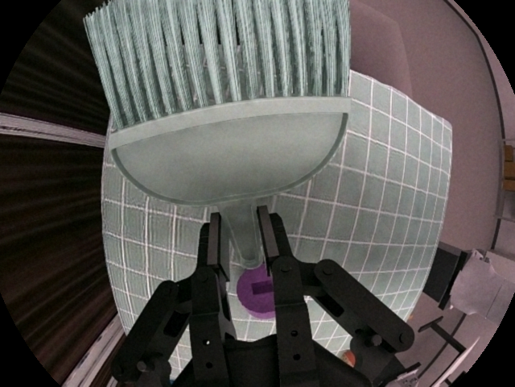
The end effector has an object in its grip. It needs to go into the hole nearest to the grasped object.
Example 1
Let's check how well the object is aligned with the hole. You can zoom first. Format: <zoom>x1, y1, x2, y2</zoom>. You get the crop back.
<zoom>190, 200, 320, 330</zoom>
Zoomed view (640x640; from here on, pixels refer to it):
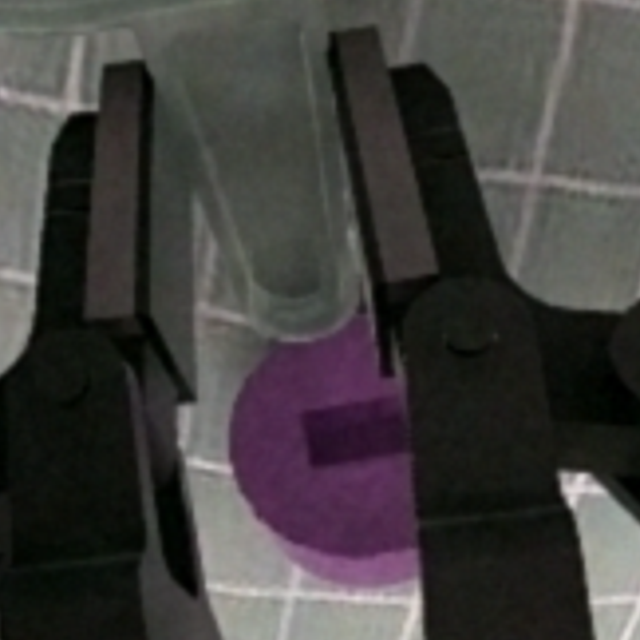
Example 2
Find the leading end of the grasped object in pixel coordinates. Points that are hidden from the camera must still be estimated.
(305, 323)
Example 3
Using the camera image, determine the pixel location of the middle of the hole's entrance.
(361, 430)
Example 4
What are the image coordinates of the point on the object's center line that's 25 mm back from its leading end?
(286, 248)
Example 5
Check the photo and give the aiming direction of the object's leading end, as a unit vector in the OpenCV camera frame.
[0.10, 0.76, 0.64]
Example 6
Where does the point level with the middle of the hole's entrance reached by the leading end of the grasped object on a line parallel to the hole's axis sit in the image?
(326, 398)
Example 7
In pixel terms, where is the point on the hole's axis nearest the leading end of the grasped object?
(346, 360)
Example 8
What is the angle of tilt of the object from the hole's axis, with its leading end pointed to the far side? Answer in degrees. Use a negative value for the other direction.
-0.5
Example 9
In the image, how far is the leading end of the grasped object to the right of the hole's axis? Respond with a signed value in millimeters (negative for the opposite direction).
-5.4
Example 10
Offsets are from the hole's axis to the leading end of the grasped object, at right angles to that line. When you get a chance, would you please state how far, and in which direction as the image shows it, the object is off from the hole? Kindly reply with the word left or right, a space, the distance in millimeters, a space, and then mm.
left 5.4 mm
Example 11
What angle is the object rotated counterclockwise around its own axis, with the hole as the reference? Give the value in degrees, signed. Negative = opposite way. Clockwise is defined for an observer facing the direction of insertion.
-1.3
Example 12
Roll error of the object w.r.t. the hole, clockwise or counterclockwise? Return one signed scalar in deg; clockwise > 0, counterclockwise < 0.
+1.3
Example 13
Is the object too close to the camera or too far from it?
Too far
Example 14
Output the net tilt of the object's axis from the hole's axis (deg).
0.5
